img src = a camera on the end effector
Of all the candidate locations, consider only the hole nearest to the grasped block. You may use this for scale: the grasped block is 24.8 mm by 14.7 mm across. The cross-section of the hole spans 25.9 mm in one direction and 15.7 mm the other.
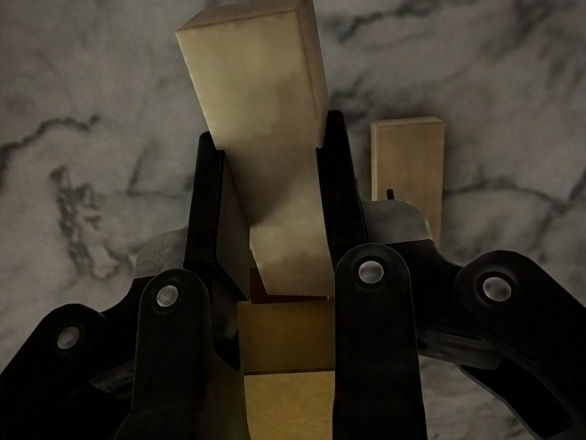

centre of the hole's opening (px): (285, 283)
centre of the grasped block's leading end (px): (311, 278)
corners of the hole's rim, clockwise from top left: (245, 267), (326, 263), (329, 300), (241, 305)
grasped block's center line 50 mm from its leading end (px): (273, 127)
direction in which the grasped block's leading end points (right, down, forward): [0.20, 0.77, 0.60]
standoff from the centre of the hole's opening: 2.8 mm
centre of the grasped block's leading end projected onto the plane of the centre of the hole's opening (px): (312, 285)
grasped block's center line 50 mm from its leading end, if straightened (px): (302, 122)

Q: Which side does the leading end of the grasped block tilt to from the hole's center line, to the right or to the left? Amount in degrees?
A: right, 8 degrees

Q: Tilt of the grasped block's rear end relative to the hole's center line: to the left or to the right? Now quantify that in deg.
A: left, 8 degrees

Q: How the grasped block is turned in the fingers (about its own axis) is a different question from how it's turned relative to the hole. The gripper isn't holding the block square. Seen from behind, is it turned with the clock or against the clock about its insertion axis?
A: It's turned with the clock.

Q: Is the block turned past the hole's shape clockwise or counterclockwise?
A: clockwise

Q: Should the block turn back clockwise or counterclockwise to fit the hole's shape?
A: counterclockwise

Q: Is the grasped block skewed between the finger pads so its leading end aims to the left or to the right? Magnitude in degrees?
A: 0 degrees

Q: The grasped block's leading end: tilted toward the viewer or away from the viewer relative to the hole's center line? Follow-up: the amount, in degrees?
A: away, 1 degree

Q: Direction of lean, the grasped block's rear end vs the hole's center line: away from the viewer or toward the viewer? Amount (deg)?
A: toward, 1 degree

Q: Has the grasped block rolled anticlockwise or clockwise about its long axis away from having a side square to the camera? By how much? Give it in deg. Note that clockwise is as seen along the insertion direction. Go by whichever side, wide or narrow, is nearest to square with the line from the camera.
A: clockwise, 20 degrees

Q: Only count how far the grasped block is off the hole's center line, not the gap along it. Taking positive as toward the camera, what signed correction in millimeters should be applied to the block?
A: -1.7 mm

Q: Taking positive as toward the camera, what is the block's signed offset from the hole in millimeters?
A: +1.7 mm
